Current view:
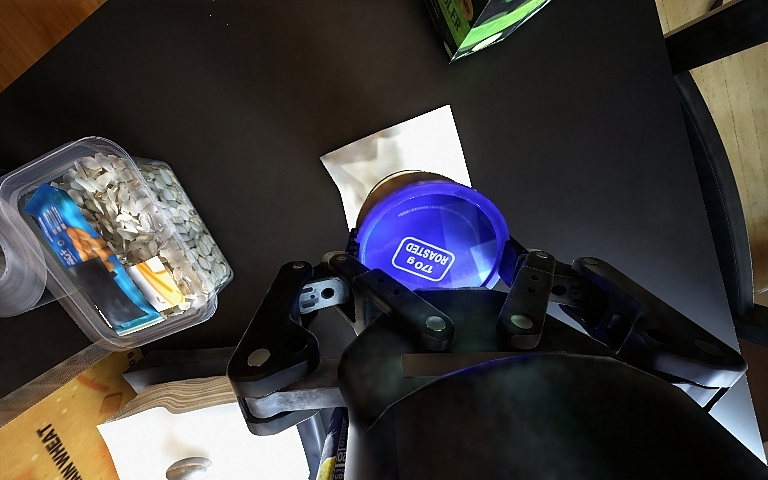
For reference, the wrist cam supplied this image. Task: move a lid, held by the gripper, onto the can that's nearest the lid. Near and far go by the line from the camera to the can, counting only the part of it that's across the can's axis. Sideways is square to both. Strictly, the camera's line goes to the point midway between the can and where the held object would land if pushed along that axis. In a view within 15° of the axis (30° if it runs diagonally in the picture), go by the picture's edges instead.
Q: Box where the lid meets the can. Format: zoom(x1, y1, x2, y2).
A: zoom(280, 110, 560, 390)
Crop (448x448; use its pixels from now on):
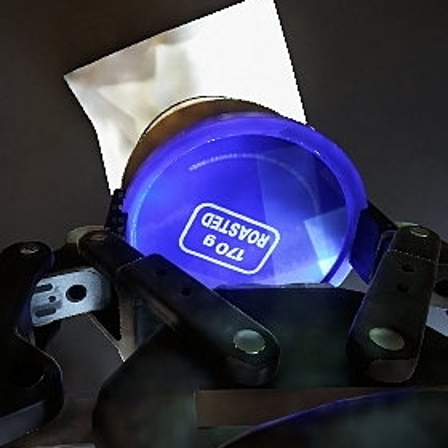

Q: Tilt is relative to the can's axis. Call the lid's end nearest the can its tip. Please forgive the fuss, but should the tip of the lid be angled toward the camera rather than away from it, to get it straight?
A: No

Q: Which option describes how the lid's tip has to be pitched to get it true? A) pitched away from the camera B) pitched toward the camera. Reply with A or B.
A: A

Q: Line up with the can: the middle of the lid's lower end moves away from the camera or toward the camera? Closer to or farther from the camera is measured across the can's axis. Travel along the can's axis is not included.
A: toward

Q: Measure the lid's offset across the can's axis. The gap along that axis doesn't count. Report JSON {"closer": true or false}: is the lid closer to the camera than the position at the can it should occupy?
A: {"closer": false}

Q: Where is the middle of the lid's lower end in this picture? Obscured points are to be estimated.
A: (238, 229)

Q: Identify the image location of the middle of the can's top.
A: (221, 203)

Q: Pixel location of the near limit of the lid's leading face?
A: (191, 124)

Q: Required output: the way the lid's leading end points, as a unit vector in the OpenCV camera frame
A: [-0.02, -0.45, 0.89]

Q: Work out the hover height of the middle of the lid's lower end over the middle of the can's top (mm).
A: 17.2 mm

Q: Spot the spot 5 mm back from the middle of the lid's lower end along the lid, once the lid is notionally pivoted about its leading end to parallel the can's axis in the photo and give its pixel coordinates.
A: (240, 233)

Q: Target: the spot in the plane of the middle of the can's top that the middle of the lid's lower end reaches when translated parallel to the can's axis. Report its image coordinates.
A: (232, 215)

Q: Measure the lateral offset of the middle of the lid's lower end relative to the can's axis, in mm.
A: 6.9 mm
